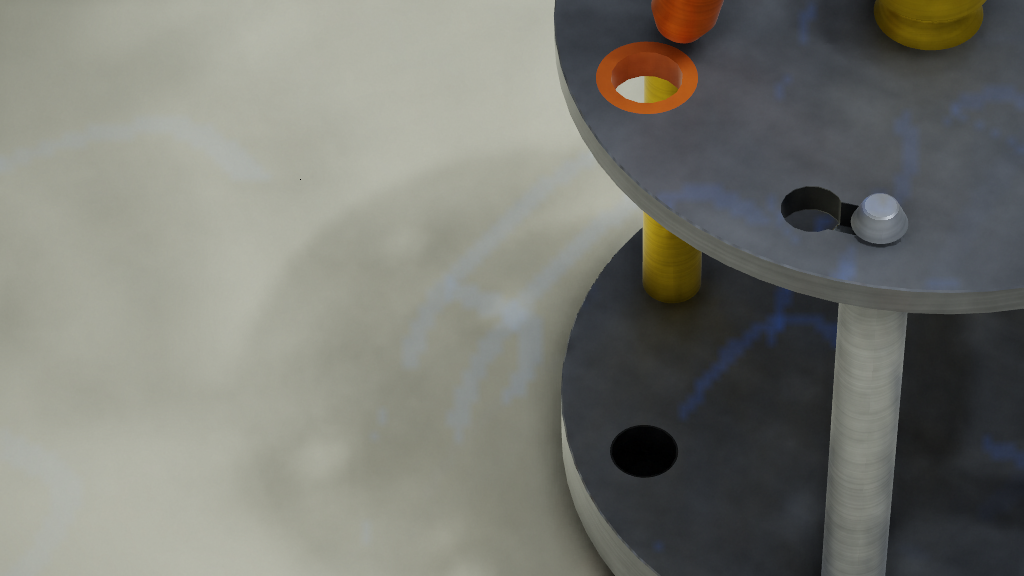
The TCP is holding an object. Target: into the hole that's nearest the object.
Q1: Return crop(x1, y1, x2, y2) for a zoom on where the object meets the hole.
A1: crop(560, 0, 820, 260)
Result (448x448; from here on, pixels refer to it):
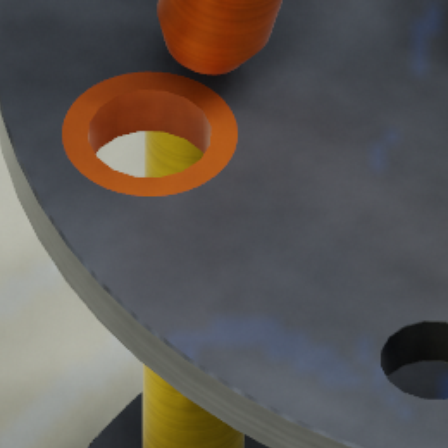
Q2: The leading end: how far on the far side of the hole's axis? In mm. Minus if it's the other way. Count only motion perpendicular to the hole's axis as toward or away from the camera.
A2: 8.6
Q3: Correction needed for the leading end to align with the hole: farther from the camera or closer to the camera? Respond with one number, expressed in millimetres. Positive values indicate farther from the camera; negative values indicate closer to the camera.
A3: -8.6
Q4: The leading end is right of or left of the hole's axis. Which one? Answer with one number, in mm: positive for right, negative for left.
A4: 5.5
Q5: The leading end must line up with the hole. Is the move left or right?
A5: Left
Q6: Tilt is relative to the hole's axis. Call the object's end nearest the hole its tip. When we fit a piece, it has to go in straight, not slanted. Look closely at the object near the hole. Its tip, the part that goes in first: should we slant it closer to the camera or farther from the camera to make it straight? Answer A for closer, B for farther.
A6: A
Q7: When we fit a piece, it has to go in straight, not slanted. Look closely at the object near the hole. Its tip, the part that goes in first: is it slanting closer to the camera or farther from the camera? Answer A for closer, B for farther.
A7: B
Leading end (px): (205, 43)
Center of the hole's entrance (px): (149, 133)
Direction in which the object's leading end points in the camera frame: [-0.20, 0.62, 0.76]
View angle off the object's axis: 45.0°
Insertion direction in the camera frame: [0.02, 0.67, 0.75]
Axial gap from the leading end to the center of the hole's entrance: 4.5 mm
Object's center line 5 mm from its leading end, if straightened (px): (205, 8)
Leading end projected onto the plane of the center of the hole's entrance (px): (204, 74)
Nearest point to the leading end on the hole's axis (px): (150, 102)
